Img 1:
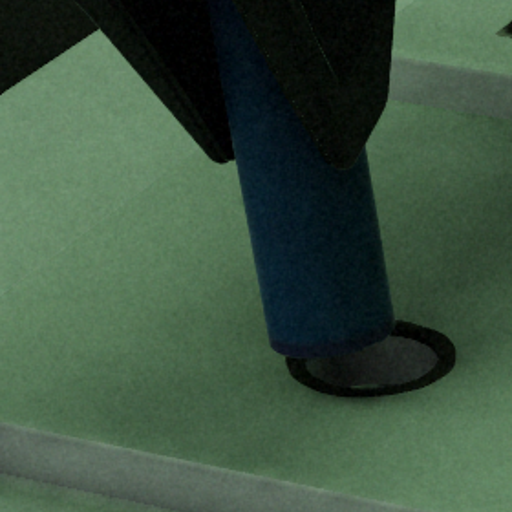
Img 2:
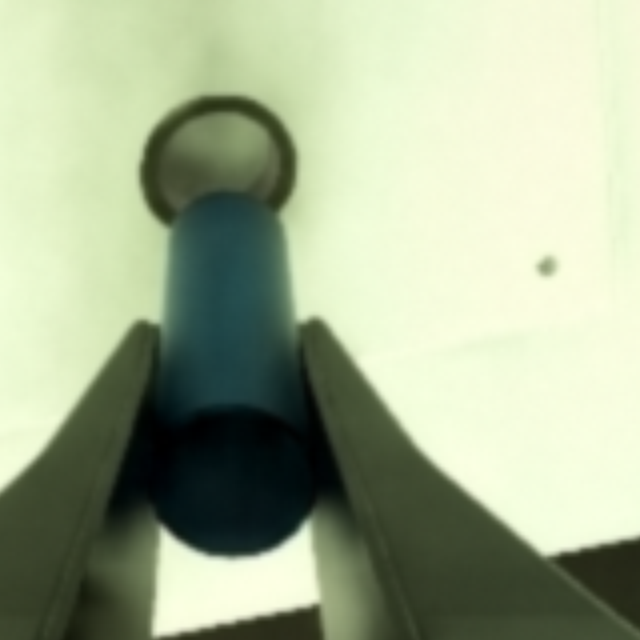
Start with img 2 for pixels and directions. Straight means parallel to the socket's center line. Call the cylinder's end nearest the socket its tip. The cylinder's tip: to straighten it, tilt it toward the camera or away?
Toward, by 4°.

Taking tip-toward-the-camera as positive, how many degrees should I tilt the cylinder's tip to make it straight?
4 degrees

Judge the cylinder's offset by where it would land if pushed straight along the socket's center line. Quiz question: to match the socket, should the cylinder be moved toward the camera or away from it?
Toward it

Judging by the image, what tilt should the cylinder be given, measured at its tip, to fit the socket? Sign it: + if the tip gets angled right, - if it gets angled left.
-8°

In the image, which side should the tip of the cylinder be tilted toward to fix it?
Left
